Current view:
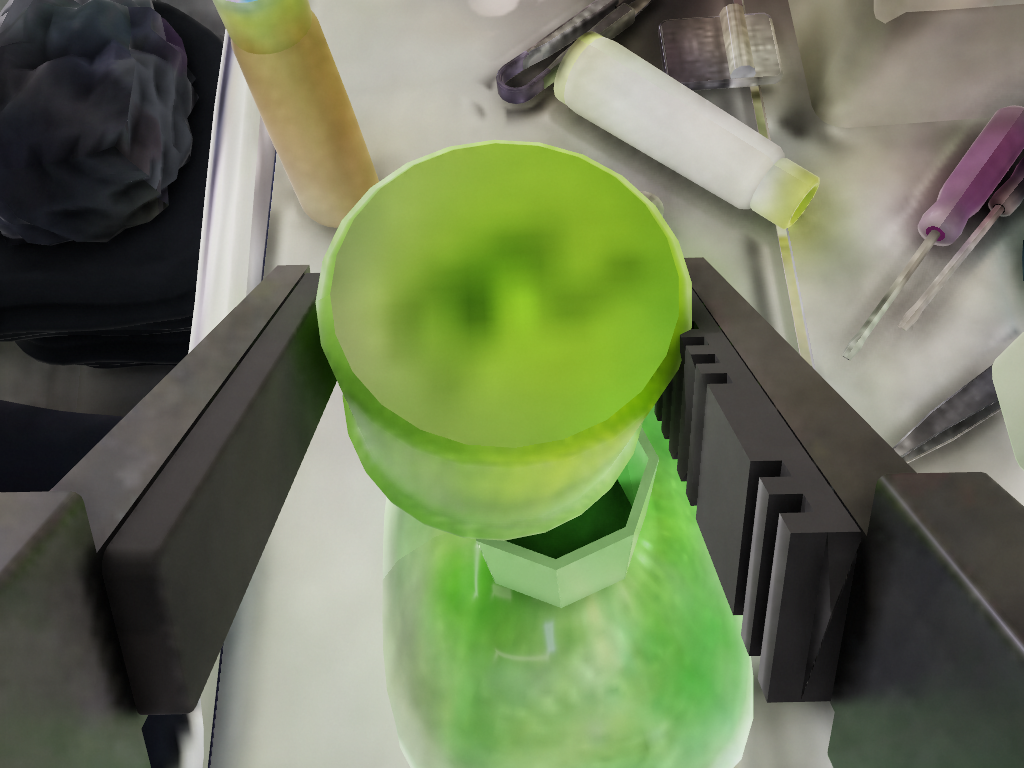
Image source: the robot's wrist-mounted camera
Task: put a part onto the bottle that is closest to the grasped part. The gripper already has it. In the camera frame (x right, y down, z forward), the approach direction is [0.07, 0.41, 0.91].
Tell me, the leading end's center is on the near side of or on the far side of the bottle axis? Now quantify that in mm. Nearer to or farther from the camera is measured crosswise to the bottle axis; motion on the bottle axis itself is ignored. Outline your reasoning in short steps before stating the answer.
Leading end at (494, 394), bottle at (551, 462)
Gap along the axis ≈ 19.8 mm
Pushed straight on, it lands at (506, 449)
Its miss has a component of 20.1 px to the far side
Scale that way ≈ 6.48 px/mm
Offset = 20.1 / 6.48 = 3.1 mm
Final answer: Far side, 3.1 mm
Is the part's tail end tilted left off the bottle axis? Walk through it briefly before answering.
Leading end at (494, 394)
30 mm back along its center line: (486, 282)
If it were straight, that would be at (465, 265)
The difference has a component of 18.0 px right
At about 10.76 px/mm, that's 18.0 / 10.76 = 1.7 mm
Its tail end leans asin(1.7 / 30) = 3° that way, so its leading end points left
Final answer: No
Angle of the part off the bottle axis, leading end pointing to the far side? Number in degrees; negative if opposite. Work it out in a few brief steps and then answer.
Leading end at (494, 394)
30 mm back along its center line: (486, 282)
If it were straight, that would be at (465, 265)
The difference has a component of 19.1 px to the near side
At about 9.17 px/mm, that's 19.1 / 9.17 = 2.1 mm
Its tail end leans asin(2.1 / 30) = 4° that way, so its leading end points to the far side
Final answer: 4
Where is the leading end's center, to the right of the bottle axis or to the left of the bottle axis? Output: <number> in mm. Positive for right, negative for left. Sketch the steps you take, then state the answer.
Leading end at (494, 394), bottle at (551, 462)
Gap along the axis ≈ 19.8 mm
Pushed straight on, it lands at (506, 449)
Its miss has a component of 43.0 px left
Scale that way ≈ 6.86 px/mm
Offset = 43.0 / 6.86 = 6.3 mm
Final answer: -6.3
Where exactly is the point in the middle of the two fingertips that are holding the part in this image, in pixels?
(492, 316)
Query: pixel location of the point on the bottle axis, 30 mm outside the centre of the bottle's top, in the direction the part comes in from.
(544, 375)
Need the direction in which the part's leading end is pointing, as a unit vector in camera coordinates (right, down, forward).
[0.00, 0.36, 0.93]
